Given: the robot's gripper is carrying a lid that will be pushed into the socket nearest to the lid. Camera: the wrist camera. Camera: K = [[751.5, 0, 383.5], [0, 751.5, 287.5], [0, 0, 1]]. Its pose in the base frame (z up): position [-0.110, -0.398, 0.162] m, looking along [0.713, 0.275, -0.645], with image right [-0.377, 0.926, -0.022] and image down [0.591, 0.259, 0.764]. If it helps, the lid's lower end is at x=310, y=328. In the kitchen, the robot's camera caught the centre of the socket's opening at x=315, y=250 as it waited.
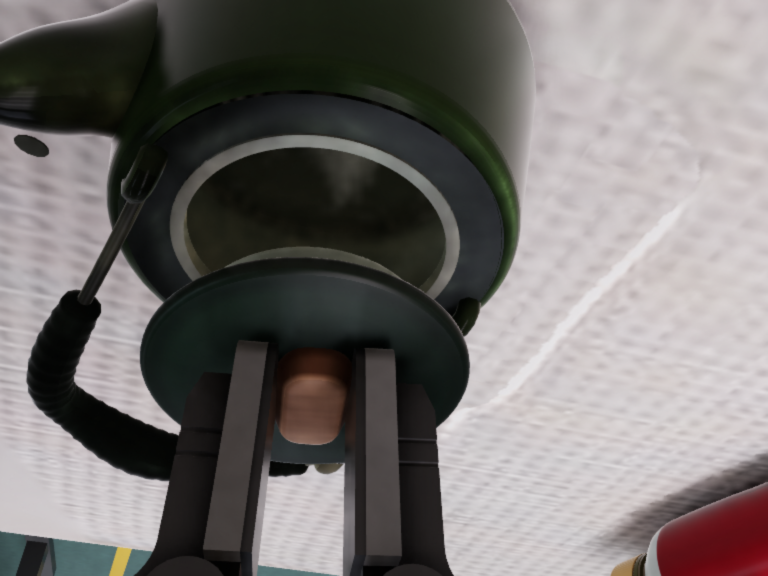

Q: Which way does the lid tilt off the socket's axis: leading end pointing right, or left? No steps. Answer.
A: left
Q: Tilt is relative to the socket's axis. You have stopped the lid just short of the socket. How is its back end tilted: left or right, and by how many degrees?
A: Right, 1.8°
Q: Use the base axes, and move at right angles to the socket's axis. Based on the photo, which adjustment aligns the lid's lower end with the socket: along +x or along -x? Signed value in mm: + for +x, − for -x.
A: -6
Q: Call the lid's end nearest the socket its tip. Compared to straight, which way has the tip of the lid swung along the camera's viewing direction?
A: Away from the camera
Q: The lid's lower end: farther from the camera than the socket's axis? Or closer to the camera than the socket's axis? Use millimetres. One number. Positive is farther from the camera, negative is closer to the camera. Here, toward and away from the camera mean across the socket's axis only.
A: +7
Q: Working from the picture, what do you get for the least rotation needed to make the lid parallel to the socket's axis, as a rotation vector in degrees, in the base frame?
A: [1, 4, 0]
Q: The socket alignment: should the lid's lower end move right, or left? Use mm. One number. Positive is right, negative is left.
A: -1
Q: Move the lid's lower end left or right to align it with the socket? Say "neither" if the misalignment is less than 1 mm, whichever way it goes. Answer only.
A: neither
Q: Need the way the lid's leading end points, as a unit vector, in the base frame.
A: [0.06, -0.02, -1.00]
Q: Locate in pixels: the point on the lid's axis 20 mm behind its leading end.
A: x=304, y=412
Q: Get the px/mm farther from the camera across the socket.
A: 3.3
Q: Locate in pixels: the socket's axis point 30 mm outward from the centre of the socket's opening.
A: x=302, y=372
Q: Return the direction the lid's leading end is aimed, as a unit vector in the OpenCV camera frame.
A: [-0.02, -0.73, 0.68]
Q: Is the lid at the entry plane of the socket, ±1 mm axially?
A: no
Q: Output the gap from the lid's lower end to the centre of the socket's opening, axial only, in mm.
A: 15 mm
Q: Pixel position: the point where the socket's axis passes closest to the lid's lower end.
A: x=309, y=307
